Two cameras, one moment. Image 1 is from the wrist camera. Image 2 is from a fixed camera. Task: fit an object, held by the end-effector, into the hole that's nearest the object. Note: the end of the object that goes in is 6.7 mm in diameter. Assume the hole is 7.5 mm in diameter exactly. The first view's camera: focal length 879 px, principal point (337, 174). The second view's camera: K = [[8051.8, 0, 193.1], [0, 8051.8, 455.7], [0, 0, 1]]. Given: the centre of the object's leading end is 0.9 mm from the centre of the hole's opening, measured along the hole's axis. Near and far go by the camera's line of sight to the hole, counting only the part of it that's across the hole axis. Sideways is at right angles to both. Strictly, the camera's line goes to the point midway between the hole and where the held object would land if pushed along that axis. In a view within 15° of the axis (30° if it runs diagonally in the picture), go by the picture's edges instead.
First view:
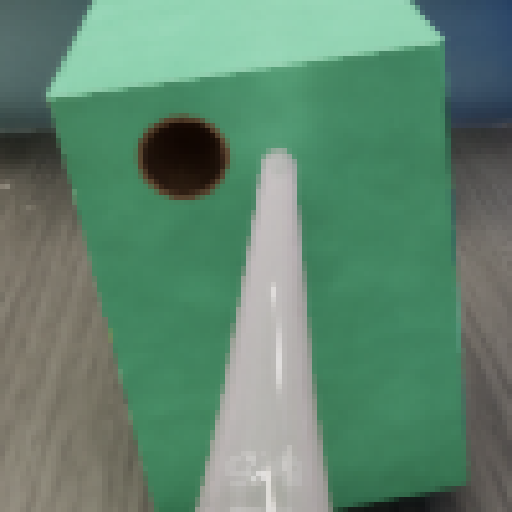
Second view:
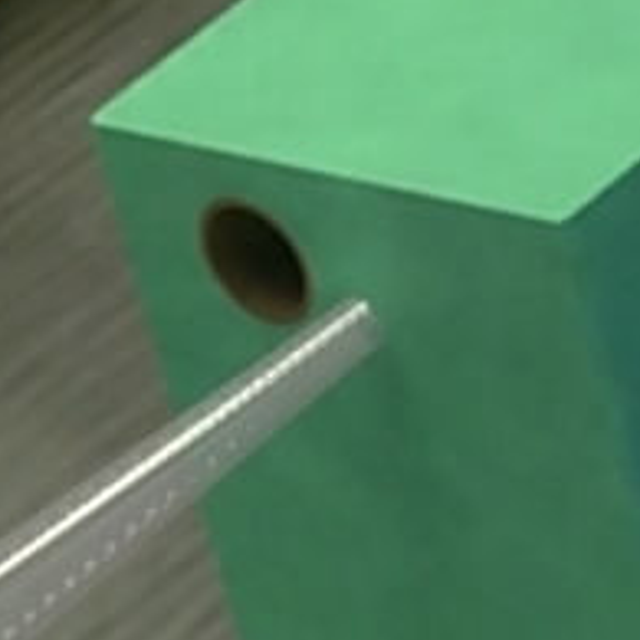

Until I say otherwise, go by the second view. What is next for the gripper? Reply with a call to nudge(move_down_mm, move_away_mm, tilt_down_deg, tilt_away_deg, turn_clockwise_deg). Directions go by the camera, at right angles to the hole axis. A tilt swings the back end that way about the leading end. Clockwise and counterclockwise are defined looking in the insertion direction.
nudge(-6.6, 5.9, 1, -7, 0)
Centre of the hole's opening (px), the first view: (184, 158)
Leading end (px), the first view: (278, 164)
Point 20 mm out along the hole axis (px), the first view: (179, 263)
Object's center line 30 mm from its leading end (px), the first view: (269, 375)
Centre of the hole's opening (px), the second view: (255, 262)
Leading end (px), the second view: (364, 320)
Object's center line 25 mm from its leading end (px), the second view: (55, 558)
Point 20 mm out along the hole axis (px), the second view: (31, 442)
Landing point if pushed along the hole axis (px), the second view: (374, 312)
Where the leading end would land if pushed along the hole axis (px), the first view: (277, 161)
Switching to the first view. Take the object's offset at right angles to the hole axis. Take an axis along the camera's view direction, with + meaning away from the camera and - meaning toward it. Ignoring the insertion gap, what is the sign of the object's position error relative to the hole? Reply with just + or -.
+
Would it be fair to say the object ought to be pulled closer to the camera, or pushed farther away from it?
pulled
